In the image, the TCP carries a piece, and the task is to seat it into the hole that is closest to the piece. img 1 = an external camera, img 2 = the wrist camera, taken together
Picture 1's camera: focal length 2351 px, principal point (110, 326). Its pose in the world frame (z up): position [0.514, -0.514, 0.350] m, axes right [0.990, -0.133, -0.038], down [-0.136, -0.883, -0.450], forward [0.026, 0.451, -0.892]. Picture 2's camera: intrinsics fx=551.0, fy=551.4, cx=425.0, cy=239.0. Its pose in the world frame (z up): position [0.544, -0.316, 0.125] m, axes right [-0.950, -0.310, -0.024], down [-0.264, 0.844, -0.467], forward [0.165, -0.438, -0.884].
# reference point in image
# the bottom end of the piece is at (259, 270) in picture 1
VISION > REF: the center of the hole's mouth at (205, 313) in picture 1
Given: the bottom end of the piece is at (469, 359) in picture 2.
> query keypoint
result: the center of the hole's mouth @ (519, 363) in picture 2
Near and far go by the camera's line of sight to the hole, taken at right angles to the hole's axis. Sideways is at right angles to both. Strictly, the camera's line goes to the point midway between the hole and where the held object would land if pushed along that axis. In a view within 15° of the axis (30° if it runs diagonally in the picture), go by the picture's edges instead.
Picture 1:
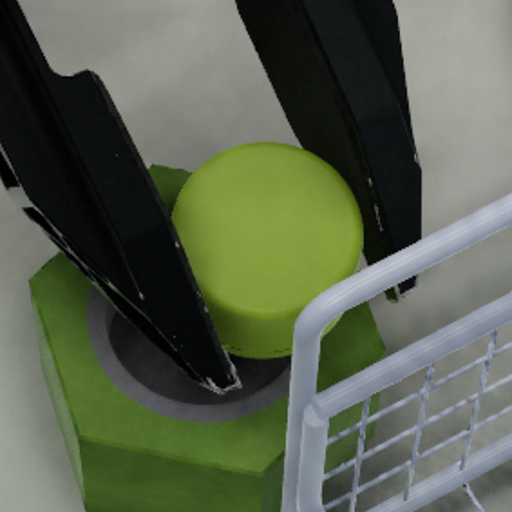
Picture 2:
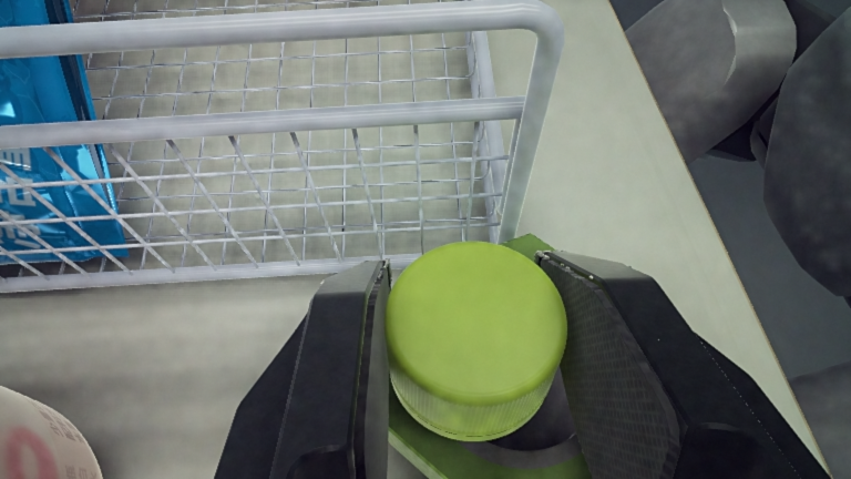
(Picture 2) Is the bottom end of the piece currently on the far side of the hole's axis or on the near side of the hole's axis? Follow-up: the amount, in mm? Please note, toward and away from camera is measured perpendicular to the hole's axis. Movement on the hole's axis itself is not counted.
Near side, 4.1 mm
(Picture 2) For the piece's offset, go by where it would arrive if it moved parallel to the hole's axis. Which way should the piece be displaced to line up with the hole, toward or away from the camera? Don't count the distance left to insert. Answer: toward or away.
away
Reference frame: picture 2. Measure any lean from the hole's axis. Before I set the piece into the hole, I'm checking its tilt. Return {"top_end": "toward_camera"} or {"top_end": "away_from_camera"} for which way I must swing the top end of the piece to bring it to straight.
{"top_end": "toward_camera"}
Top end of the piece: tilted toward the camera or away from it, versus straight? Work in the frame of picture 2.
Away
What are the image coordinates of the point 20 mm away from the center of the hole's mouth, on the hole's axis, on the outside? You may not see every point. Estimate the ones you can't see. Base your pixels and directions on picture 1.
(205, 252)
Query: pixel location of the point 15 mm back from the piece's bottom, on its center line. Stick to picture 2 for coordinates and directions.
(474, 321)
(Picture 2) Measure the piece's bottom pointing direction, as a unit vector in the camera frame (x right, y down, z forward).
[0.01, 0.58, 0.81]
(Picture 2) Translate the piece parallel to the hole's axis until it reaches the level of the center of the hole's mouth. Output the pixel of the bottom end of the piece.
(468, 366)
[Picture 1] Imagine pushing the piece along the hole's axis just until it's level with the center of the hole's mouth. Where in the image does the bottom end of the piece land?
(258, 285)
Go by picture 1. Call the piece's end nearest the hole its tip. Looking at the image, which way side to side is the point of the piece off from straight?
Left
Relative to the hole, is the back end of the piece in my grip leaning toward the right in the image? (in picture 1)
Yes
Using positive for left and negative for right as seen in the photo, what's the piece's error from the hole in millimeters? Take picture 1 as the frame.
-8.3 mm
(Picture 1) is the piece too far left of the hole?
no
